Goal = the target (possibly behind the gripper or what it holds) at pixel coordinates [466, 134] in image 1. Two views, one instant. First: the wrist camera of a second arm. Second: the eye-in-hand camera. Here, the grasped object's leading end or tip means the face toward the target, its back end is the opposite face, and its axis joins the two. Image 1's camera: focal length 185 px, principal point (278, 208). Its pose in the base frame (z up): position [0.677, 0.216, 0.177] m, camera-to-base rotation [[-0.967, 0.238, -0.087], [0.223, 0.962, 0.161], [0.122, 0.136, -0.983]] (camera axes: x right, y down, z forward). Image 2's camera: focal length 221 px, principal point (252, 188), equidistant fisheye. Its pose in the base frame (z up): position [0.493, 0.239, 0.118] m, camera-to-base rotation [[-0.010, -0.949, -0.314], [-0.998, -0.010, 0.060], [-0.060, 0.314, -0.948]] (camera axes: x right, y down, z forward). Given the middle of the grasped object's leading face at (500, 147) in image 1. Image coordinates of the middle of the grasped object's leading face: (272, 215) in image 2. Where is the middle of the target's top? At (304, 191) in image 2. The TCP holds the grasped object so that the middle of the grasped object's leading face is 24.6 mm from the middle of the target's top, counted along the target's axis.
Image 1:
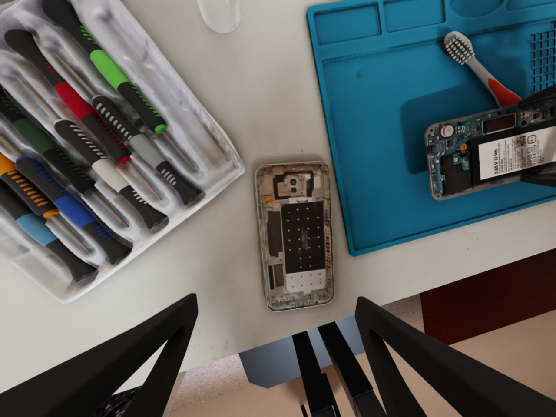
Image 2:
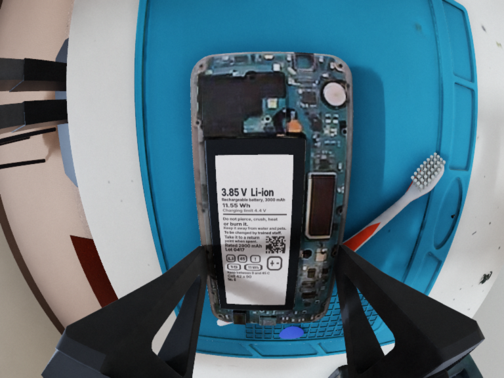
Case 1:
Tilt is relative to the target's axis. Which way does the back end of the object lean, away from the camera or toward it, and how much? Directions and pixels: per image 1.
Toward the camera, 3 degrees.

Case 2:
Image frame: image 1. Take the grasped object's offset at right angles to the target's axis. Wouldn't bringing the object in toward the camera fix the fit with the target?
Yes

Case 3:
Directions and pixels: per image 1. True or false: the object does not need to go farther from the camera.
True

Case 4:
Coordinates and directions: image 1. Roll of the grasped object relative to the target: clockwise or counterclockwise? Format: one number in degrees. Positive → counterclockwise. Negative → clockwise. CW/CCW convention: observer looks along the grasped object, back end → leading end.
1
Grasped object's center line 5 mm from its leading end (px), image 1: (507, 146)
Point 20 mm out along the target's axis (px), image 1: (490, 129)
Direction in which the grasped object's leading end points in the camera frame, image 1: [-0.07, -0.15, 0.99]
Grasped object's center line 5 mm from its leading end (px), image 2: (273, 219)
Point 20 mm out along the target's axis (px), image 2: (310, 205)
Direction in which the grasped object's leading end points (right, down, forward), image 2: [0.06, -0.26, 0.96]
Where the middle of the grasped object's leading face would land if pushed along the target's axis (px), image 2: (271, 196)
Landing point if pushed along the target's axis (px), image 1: (470, 151)
